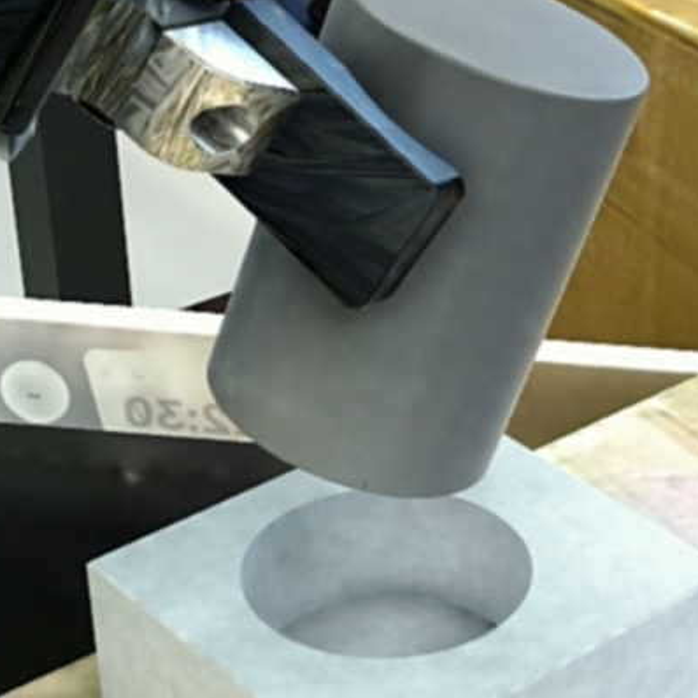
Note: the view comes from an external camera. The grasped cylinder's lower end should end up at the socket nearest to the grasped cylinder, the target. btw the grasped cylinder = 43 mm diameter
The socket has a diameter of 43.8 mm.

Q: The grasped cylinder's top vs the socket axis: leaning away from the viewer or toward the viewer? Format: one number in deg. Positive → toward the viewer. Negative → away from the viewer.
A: -3

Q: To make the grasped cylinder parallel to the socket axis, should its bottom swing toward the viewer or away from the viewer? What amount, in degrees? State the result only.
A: 3° away

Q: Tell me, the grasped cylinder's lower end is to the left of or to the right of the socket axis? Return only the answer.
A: Left

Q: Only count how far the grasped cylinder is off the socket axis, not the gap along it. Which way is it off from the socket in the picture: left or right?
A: Left

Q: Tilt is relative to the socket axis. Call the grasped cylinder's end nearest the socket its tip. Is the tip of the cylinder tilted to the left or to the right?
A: The tip is tilted to the left.

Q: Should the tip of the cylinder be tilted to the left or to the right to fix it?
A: The tip should be tilted to the right.

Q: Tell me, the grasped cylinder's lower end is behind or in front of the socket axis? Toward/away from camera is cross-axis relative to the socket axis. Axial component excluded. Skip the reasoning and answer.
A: Behind

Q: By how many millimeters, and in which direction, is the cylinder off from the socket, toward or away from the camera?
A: 1.8 mm away from the camera
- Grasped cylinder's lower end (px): [349, 414]
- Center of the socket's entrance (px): [386, 568]
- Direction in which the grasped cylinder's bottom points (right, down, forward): [-0.33, 0.82, 0.47]
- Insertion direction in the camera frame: [0.02, 0.83, 0.55]
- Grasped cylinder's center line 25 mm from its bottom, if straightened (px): [343, 259]
